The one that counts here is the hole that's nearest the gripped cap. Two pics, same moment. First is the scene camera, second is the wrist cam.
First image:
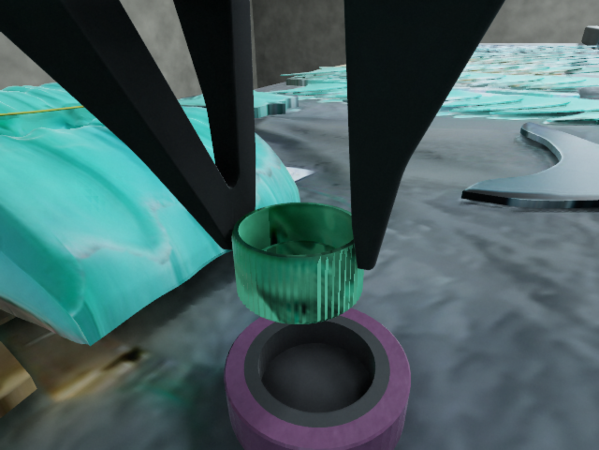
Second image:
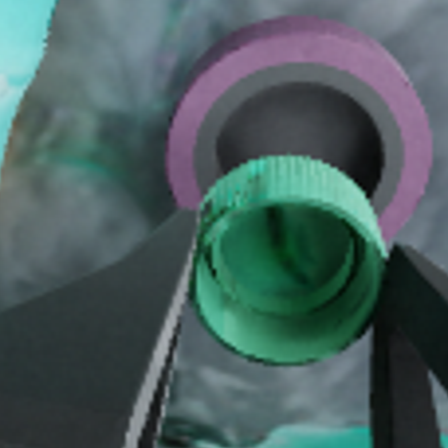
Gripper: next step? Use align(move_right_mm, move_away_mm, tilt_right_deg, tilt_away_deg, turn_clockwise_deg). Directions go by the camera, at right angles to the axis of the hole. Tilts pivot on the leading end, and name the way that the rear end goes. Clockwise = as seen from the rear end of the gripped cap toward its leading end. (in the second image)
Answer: align(4.3, -1.6, 0, 3, 0)
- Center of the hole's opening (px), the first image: (316, 360)
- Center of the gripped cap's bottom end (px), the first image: (299, 286)
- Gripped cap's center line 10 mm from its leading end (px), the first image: (299, 251)
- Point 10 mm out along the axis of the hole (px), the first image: (316, 334)
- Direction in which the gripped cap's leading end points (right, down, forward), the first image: [0.02, 0.91, 0.42]
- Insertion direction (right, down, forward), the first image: [0.02, 0.88, 0.47]
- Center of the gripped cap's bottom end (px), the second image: (284, 238)
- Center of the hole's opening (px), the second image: (299, 162)
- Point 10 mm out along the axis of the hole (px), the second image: (302, 183)
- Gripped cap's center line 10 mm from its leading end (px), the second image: (286, 265)
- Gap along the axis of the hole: 27.8 mm
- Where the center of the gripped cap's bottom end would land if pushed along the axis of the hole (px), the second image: (278, 171)
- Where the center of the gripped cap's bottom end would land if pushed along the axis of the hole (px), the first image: (301, 364)

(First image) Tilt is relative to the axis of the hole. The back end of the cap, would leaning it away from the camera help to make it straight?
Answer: No

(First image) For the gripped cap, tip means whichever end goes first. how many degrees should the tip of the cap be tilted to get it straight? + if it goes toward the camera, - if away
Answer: -3°
